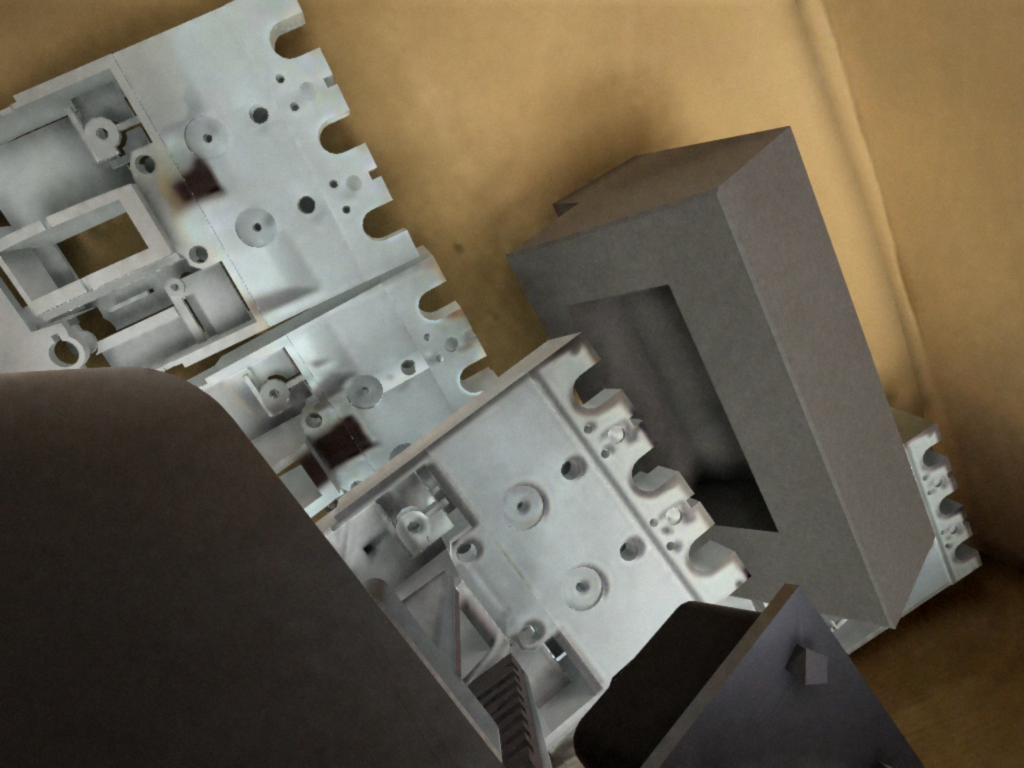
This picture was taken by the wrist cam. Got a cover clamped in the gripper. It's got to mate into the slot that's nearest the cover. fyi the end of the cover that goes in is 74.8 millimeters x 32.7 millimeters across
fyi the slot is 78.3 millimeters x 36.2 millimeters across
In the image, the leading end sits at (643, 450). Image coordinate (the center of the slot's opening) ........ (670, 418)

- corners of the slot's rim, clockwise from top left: (565, 305), (668, 284), (778, 532), (672, 520)
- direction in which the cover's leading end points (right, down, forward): [0.79, -0.59, 0.16]
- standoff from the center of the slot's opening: 15.1 mm
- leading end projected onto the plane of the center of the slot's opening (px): (671, 418)
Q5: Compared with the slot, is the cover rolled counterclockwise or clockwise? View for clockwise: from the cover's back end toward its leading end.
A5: counterclockwise
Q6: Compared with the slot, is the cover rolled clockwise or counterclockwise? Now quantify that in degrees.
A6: 14° counterclockwise
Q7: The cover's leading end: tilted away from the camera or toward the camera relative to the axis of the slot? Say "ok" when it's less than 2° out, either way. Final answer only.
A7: toward
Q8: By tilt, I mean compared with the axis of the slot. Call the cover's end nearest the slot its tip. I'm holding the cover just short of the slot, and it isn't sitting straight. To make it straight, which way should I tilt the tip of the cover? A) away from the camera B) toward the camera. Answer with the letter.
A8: A
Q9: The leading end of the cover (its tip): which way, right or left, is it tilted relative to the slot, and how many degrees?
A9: Right, 10°
